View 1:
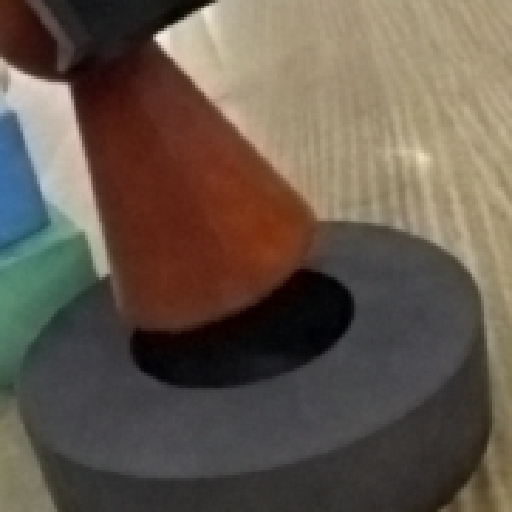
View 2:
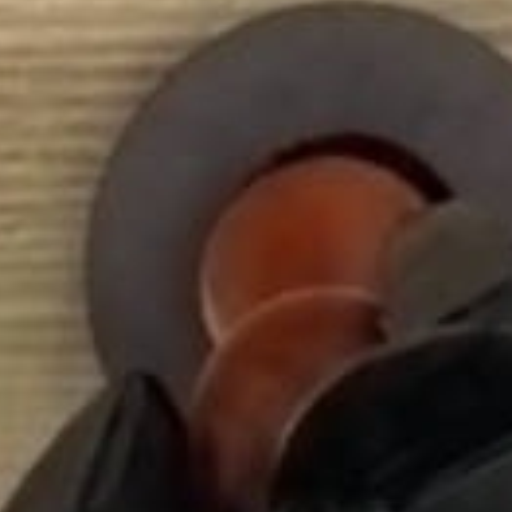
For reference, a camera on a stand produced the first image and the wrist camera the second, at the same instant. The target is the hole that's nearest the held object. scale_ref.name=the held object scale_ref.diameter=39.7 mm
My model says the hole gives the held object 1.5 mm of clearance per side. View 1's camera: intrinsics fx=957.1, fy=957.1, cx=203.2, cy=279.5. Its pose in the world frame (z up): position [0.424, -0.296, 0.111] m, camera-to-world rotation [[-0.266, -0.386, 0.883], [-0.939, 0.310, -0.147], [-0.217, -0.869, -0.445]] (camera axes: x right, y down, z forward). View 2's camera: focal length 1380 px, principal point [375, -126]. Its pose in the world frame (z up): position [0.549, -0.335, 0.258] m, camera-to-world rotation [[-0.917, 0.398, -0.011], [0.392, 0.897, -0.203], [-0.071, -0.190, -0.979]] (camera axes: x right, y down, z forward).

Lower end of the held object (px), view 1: [217, 263]
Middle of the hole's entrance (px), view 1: [240, 321]
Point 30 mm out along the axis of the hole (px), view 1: [205, 174]
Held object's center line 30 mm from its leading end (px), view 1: [143, 123]
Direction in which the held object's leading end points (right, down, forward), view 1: [0.42, 0.77, 0.47]
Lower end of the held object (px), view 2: [330, 282]
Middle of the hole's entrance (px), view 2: [342, 263]
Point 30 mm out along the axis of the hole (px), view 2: [323, 281]
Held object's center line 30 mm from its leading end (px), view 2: [328, 350]
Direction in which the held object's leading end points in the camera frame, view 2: [-0.03, -0.01, 1.00]
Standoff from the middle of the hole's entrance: 12.2 mm
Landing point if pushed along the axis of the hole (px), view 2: [337, 274]
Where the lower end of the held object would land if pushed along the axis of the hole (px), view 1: [231, 320]

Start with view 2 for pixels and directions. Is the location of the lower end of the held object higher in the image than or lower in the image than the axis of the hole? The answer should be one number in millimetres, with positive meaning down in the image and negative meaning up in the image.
1.8

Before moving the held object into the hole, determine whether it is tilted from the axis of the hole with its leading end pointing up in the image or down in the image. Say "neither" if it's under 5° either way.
Up

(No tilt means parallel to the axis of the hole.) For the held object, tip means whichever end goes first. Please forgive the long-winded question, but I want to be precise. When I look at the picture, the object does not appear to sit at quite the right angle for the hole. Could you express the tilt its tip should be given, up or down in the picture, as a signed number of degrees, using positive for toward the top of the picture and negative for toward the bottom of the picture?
-11.8°

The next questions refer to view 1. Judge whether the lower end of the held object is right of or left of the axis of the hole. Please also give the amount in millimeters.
Left, 1.6 mm

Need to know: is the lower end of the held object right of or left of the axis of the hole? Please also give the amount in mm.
Left, 1.6 mm
